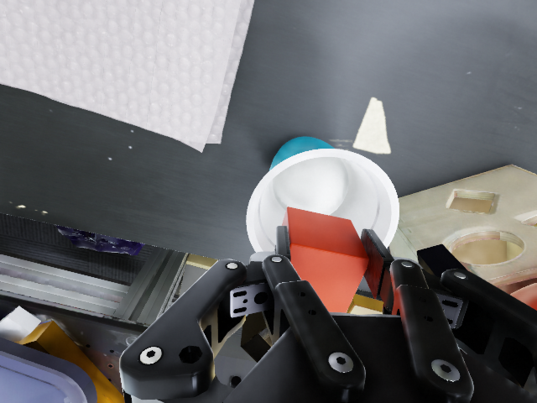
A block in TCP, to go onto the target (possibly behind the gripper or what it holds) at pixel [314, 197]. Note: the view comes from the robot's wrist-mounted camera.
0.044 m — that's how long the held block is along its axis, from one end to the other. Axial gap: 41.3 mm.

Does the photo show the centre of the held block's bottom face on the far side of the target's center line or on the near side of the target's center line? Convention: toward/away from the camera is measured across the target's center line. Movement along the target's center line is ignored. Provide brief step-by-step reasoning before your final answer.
Leading end at (310, 240), target at (314, 197)
Gap along the axis ≈ 41.3 mm
Pushed straight on, it lands at (303, 212)
Its miss has a component of 11.8 px to the far side
Scale that way ≈ 1.11 px/mm
Offset = 11.8 / 1.11 = 10.6 mm
So: Far side
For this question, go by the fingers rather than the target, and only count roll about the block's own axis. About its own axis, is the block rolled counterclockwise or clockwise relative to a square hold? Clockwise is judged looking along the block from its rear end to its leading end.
Clockwise
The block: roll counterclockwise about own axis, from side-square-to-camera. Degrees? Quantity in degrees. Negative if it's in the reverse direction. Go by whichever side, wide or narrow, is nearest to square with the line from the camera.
-26
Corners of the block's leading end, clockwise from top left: (286, 205), (351, 219), (330, 271), (271, 259)
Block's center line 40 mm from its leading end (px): (318, 279)
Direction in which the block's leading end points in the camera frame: [0.02, -0.43, 0.90]
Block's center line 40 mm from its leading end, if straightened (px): (318, 279)
